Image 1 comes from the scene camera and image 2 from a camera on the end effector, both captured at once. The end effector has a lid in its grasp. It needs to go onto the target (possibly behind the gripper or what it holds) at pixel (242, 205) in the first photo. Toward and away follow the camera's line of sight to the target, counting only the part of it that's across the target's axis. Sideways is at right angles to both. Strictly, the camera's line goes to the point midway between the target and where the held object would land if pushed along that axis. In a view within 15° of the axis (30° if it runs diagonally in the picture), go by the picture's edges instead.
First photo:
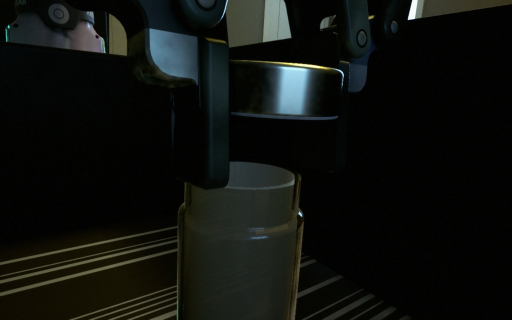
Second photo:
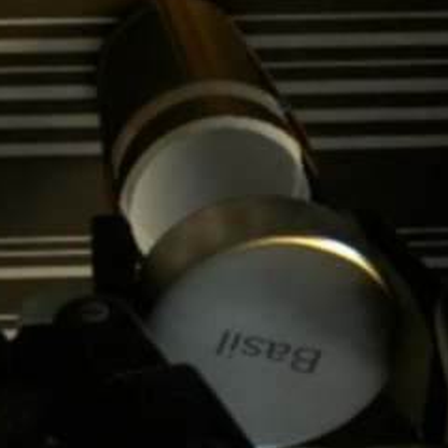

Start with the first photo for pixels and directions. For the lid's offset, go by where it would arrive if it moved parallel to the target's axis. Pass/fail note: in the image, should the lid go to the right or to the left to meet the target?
To the left
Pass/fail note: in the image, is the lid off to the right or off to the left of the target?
Off to the right
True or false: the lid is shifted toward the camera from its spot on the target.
True
